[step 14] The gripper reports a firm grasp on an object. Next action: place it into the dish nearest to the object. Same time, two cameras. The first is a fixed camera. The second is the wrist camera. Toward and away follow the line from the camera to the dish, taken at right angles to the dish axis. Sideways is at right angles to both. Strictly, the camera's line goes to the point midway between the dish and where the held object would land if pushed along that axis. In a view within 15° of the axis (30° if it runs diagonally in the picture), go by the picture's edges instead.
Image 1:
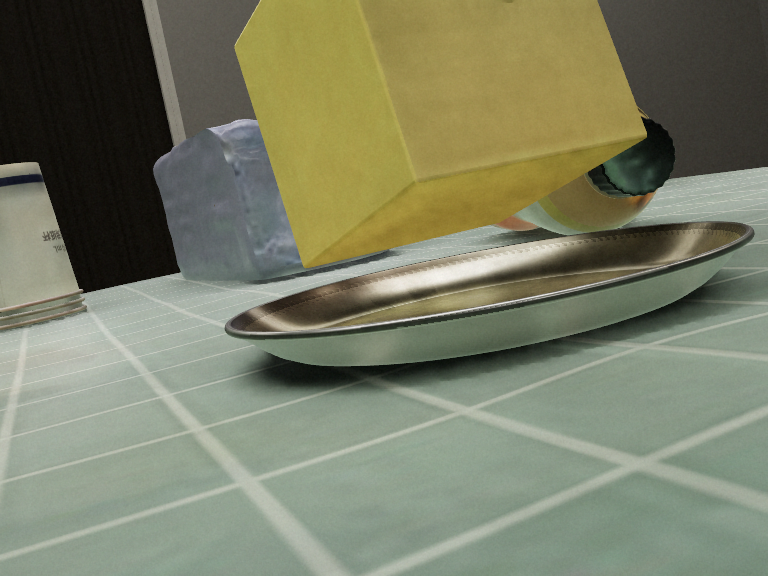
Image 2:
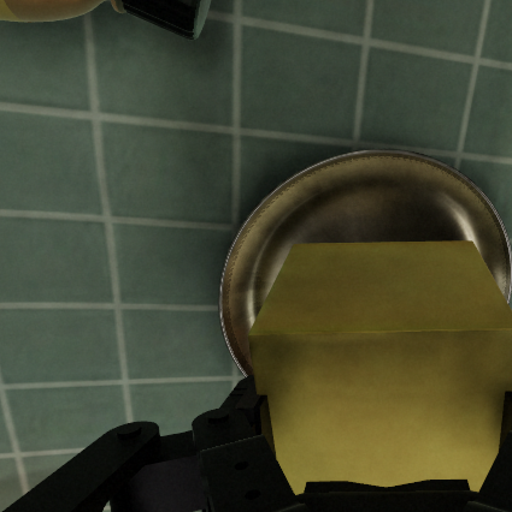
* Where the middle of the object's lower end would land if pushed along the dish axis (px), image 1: (478, 272)
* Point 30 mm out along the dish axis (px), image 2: (394, 335)
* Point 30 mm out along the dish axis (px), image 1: (458, 163)
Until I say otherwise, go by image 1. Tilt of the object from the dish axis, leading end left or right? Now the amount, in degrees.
Right, 8°
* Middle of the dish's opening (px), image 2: (376, 302)
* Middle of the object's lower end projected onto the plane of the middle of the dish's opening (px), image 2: (373, 301)
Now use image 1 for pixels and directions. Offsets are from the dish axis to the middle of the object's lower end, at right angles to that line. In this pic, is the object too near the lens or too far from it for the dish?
Too far
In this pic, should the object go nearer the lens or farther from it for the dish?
Nearer
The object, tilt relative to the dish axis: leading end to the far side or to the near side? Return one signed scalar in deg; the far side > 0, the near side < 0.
-12
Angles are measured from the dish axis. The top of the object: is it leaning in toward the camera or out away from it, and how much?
Out away from the camera, 12 degrees
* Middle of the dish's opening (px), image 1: (479, 273)
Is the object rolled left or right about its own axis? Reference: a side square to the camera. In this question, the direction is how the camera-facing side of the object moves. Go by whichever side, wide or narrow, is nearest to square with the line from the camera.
Right
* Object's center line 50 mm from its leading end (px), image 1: (408, 38)
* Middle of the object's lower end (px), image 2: (383, 320)
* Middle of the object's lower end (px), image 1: (466, 207)
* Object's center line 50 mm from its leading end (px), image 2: (385, 395)
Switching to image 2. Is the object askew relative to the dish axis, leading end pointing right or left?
Right
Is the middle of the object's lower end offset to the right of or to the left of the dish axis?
Left
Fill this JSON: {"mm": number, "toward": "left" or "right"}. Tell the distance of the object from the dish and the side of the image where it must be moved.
{"mm": 0.8, "toward": "right"}
